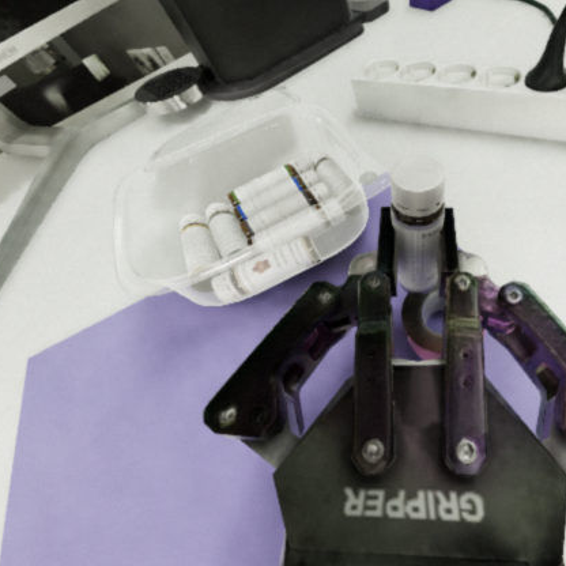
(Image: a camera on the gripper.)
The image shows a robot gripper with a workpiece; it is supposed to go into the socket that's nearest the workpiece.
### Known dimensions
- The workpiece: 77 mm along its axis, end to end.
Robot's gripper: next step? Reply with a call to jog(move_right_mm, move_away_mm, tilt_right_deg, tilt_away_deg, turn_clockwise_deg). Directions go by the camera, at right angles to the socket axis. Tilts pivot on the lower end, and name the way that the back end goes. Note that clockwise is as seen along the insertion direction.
jog(12.3, -15.8, -6, 1, 0)
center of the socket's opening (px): (444, 311)
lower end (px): (417, 278)
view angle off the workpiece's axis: 32°
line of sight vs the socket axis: 26°
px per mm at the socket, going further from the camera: 1.5
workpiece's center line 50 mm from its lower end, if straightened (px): (405, 220)
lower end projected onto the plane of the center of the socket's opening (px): (420, 292)
